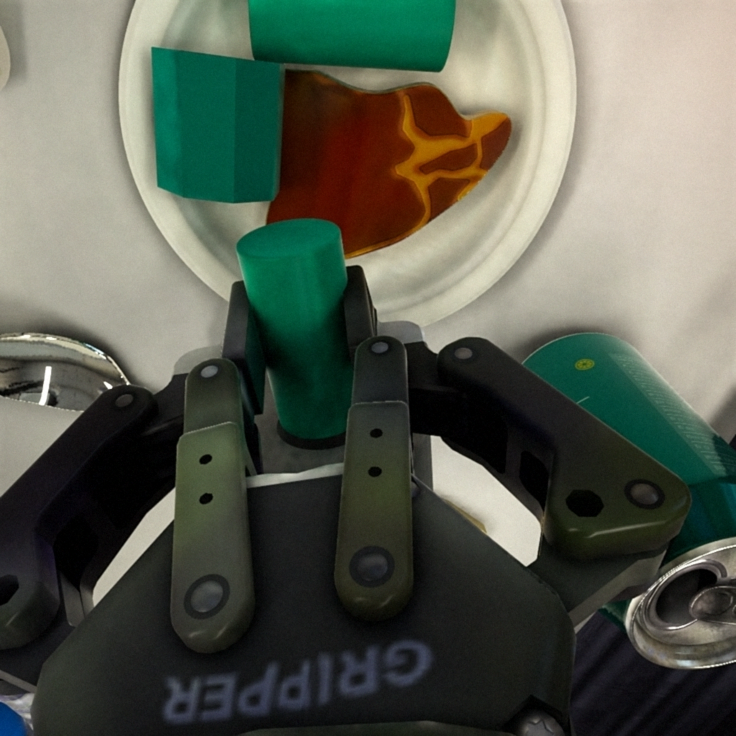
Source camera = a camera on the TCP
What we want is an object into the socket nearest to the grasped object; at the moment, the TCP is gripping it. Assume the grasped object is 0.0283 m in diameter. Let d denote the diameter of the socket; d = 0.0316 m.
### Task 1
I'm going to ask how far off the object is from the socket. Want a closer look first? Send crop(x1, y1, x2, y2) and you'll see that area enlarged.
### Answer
crop(150, 200, 490, 540)
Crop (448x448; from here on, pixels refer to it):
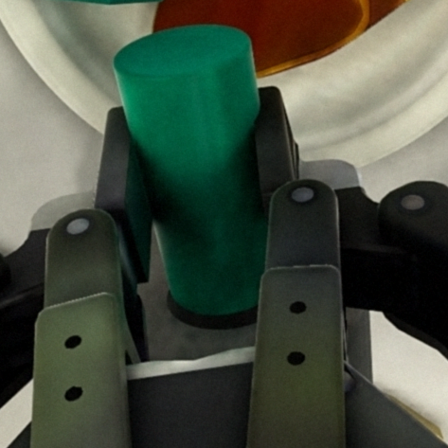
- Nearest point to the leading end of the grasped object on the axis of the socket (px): [228, 278]
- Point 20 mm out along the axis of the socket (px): [219, 220]
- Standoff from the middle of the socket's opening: 3 mm
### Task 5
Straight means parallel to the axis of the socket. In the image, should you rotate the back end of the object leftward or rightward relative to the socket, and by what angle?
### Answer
Rightward, 2°
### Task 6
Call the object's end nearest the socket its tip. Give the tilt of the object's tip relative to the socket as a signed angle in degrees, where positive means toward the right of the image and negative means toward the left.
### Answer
+2°
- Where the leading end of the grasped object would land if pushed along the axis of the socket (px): [229, 289]
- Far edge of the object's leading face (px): [222, 246]
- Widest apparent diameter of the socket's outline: 128 px
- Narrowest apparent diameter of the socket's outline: 71 px
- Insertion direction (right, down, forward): [0.09, 0.87, 0.49]
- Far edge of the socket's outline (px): [224, 257]
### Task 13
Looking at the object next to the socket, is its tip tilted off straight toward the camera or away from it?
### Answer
Its tip is tilted off away from the camera.
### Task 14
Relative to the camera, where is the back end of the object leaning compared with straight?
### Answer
Toward the camera
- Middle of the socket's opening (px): [230, 290]
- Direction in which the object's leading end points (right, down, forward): [0.11, 0.82, 0.55]
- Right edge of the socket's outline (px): [292, 280]
